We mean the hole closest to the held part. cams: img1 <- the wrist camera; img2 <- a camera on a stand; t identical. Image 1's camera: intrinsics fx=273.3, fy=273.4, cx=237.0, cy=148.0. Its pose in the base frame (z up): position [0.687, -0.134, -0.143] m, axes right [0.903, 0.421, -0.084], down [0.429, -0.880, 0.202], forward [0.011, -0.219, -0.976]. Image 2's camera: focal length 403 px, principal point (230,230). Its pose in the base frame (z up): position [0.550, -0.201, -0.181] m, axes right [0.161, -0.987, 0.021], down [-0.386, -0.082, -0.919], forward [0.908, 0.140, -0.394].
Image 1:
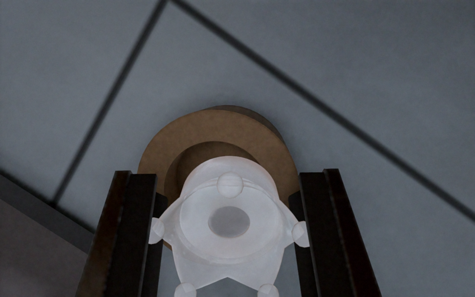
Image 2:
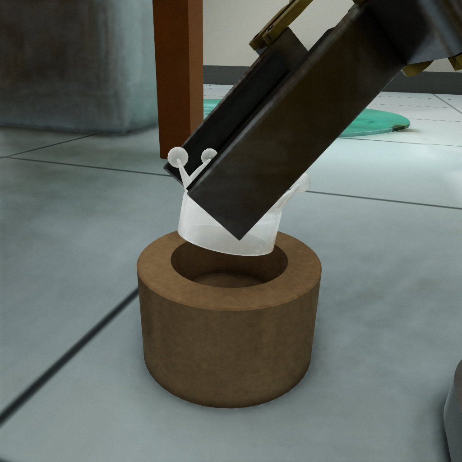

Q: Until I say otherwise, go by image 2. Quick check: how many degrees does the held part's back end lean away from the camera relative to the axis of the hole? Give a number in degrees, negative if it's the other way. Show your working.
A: If it were straight, the held part would be seen about 66° from end-on
It's seen about 74° from end-on
Its back end leans 74 - 66 = 8° away from the camera, so its leading end points toward the camera
Answer: 8

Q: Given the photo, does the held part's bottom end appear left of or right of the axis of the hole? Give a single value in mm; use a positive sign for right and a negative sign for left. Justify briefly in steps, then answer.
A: Leading end at (225,238), hole at (229,257)
Gap along the axis ≈ 5.0 mm
Pushed straight in, it lands at (225,250)
Its miss has a component of 4.1 px left
Scale that way ≈ 2.53 px/mm
Offset = 4.1 / 2.53 = 1.6 mm
Answer: -1.6

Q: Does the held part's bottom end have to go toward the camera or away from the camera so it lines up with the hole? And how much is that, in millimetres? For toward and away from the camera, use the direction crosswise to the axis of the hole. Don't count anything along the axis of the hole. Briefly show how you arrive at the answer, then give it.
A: Image 2: leading end at (225,238), hole at (229,257)
Image 1: leading end at (229,198), hole at (215,193)
Let g be the gap along the axis, d the offset away from image 2's camera, and s the offset to the right in image 2
s ≈ -1.6 mm
In image 2 it looks 7.3 mm out along the axis: 0.89 g + 0.45 d = 7.3
In image 1 it looks 6.0 mm across the axis (right is positive): 0.99 d + 0.13 s = 6.0
Solving: g = 5.0 mm, d = 6.3 mm
Answer: Toward, 6.3 mm

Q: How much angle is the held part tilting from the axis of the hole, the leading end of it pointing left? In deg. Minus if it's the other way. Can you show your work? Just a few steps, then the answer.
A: Leading end at (225,238)
10 mm back along its center line: (230,214)
If it were straight, that would be at (226,215)
The difference has a component of 4.4 px right
At about 2.57 px/mm, that's 4.4 / 2.57 = 1.7 mm
Its back end leans asin(1.7 / 10) = 10° that way, so its leading end points left
Answer: 10
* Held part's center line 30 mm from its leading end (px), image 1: (228,254)
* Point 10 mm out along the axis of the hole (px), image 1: (211,202)
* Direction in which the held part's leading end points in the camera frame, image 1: [-0.01, -0.40, 0.92]
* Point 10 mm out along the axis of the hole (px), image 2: (229,233)
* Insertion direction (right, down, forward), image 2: [-0.02, 0.92, 0.39]
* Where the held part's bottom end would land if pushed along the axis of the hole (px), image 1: (231,194)
